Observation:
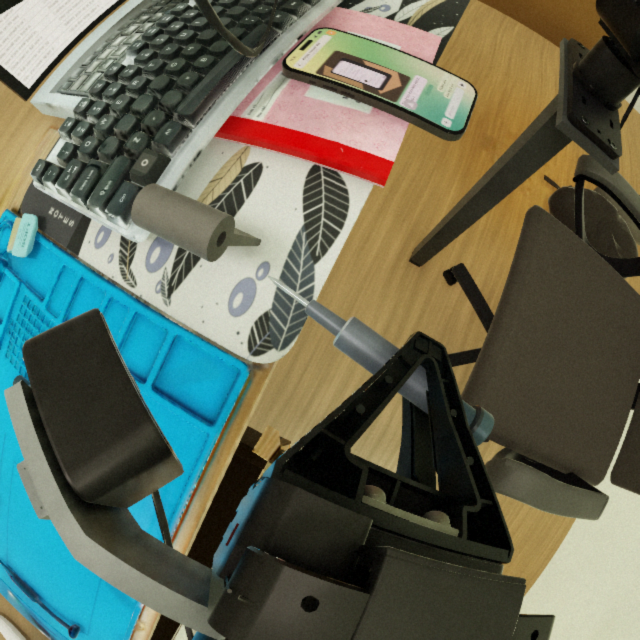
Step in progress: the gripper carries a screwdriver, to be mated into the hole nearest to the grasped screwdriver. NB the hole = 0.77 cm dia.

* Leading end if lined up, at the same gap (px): (279, 266)
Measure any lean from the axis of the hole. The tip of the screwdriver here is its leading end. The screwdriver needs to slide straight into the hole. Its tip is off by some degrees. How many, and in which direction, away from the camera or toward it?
7 degrees, away from the camera.
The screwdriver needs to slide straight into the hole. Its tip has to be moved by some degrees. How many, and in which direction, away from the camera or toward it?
7 degrees, toward the camera.
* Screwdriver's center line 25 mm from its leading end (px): (318, 312)
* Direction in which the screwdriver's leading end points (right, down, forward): [-0.80, -0.58, 0.13]
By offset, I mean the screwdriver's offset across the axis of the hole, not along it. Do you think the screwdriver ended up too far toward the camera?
Yes
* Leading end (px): (268, 276)
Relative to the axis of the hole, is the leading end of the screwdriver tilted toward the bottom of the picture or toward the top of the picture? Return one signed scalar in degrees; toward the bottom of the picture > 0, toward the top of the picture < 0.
-9
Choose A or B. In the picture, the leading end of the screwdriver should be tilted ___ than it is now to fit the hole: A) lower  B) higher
A
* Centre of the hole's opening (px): (221, 239)
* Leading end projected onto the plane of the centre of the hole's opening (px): (206, 246)
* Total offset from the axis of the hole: 12 mm
